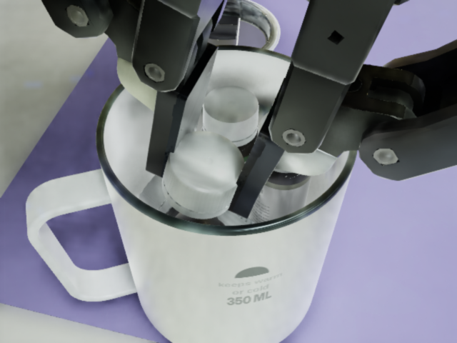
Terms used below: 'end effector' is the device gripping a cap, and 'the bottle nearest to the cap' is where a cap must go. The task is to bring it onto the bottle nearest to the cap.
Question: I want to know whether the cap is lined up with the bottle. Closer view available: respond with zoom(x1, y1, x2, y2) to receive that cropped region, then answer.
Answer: zoom(100, 130, 260, 290)
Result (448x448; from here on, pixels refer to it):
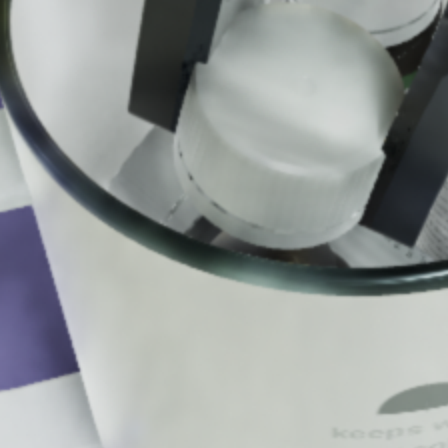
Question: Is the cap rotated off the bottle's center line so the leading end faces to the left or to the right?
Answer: Left
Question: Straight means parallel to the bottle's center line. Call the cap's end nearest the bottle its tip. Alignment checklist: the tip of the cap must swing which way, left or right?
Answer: right
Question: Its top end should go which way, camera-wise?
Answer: Away from the camera.
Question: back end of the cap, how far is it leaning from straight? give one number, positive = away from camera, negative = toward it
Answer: -6°
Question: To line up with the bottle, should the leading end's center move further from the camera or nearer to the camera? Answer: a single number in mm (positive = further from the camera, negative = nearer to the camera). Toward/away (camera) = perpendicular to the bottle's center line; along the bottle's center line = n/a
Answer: 0.4
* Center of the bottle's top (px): [267, 272]
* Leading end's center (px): [276, 159]
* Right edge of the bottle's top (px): [337, 267]
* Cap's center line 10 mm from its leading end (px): [295, 104]
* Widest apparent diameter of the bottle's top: 140 px
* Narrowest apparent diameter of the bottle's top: 115 px
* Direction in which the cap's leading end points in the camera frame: [-0.24, 0.57, 0.79]
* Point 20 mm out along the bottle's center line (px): [260, 165]
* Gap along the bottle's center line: 21.3 mm
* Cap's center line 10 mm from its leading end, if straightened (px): [273, 97]
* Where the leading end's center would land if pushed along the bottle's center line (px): [283, 273]
